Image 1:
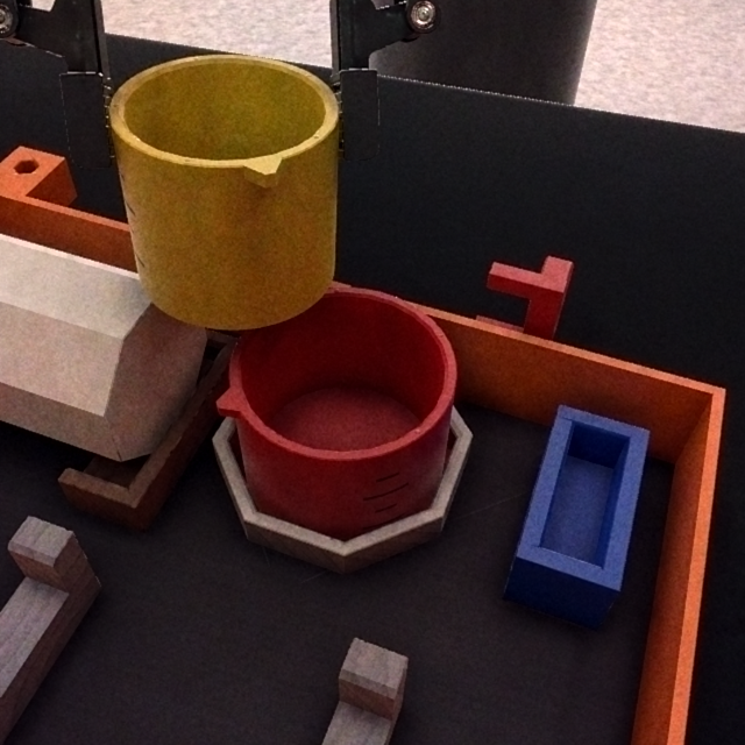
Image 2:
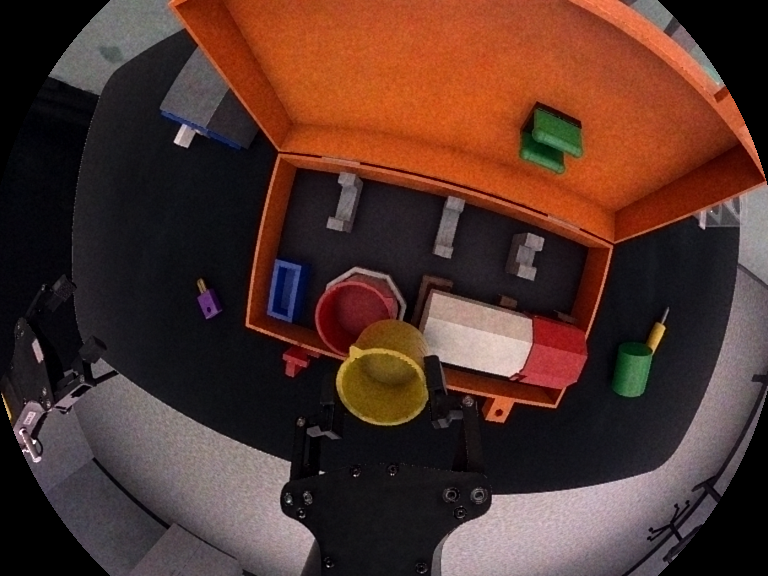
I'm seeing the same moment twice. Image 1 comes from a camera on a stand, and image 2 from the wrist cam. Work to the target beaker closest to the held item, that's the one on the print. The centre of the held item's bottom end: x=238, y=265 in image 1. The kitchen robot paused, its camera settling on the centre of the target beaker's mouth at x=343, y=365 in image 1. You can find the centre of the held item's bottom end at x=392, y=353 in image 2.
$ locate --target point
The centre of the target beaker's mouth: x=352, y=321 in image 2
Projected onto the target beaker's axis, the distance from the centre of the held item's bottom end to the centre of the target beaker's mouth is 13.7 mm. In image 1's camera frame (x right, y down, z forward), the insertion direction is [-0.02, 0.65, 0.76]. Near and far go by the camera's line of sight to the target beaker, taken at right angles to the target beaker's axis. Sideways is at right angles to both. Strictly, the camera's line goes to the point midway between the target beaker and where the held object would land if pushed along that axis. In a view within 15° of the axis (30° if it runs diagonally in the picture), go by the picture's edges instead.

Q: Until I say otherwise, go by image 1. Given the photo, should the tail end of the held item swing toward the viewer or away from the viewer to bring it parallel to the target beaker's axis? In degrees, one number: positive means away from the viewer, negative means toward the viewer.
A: -4

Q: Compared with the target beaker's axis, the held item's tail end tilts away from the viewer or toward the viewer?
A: Away

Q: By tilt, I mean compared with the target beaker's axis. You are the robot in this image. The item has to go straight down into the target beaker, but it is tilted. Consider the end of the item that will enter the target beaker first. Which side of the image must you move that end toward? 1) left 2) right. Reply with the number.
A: 2

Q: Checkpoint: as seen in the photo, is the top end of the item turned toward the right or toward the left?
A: right

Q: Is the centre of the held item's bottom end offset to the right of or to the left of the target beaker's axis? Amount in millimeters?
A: Left, 23.9 mm

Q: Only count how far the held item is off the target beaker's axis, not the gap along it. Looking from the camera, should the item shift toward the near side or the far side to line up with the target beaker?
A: Near side

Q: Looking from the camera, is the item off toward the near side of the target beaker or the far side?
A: Far side
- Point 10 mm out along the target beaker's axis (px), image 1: x=343, y=337
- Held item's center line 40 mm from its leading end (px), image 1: x=226, y=117
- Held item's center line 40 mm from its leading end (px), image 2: x=382, y=387
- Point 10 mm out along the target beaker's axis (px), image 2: x=349, y=325
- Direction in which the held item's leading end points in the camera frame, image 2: [0.15, -0.22, 0.96]
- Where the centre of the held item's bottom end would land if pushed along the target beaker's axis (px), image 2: x=393, y=346
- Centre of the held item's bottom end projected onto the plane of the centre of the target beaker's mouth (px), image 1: x=243, y=304
